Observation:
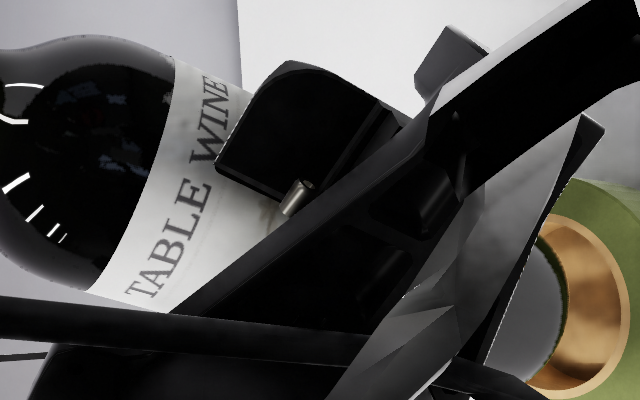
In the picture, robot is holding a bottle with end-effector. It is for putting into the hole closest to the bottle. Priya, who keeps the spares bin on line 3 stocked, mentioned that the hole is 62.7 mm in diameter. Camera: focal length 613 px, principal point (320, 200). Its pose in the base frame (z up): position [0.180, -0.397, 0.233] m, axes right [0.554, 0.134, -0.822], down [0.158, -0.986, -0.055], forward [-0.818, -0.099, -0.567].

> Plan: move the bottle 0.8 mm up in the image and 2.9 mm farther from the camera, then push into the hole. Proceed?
Not yet. Tilt the bottle's rear end 17° down in the image and 2° closer to the camera, pivoting on its leading end. Then make that move, and slide it straight in.
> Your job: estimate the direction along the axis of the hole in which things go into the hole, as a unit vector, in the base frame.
[0.00, 0.00, -1.00]
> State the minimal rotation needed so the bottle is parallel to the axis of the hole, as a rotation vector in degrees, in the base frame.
[15, 8, 0]
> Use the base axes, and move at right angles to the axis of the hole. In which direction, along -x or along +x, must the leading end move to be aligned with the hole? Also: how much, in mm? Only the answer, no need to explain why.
2.9 mm -x
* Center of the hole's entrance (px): (540, 304)
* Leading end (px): (502, 308)
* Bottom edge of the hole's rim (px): (552, 390)
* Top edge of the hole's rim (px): (529, 222)
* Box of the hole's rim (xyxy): [475, 221, 621, 390]
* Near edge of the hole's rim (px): (619, 298)
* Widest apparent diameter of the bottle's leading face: 162 px
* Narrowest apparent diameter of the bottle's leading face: 123 px
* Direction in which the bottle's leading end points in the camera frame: [0.83, 0.33, 0.45]
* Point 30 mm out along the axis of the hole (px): (487, 307)
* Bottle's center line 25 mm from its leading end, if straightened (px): (452, 312)
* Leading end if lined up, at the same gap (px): (495, 307)
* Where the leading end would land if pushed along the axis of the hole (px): (547, 305)
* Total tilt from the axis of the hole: 17°
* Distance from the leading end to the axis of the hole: 3.0 mm
